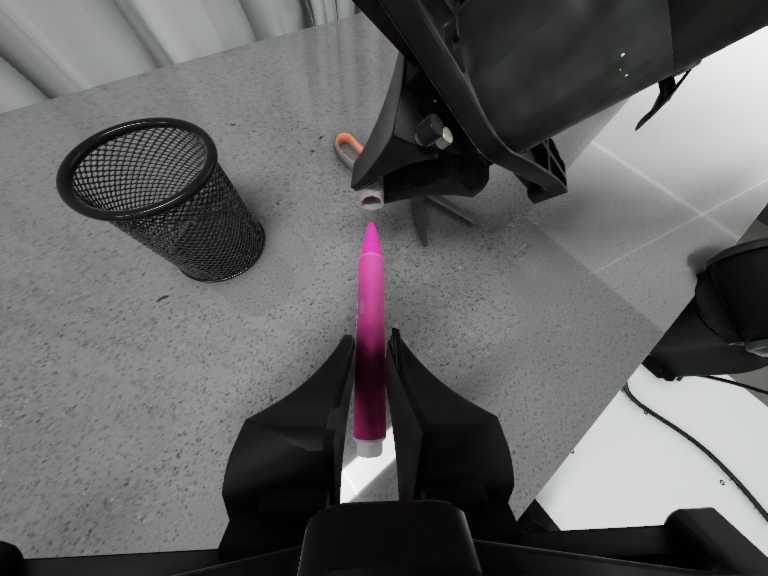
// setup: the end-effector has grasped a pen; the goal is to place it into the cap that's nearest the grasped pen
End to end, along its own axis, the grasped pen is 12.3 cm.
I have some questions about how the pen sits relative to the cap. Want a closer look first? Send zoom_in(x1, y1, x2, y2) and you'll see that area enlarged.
zoom_in(310, 170, 410, 270)
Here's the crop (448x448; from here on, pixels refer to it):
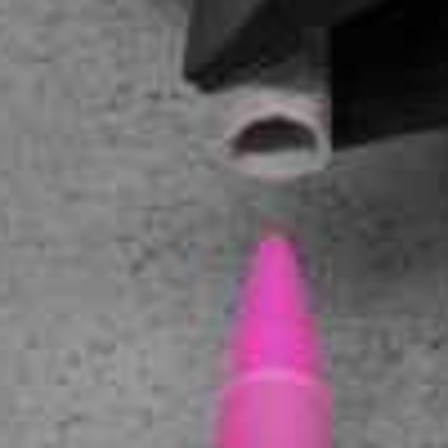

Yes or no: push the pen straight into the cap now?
Yes. It's lined up and straight, so guide it straight in.

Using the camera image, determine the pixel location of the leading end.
[275, 235]

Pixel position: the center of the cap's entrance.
[276, 148]

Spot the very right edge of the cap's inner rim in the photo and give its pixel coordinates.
[320, 149]

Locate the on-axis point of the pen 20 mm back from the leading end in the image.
[274, 362]

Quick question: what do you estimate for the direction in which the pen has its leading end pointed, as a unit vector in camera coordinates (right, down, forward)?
[-0.01, -0.94, 0.35]

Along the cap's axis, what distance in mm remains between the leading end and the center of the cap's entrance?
15 mm

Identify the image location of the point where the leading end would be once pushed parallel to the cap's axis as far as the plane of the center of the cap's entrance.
[275, 146]
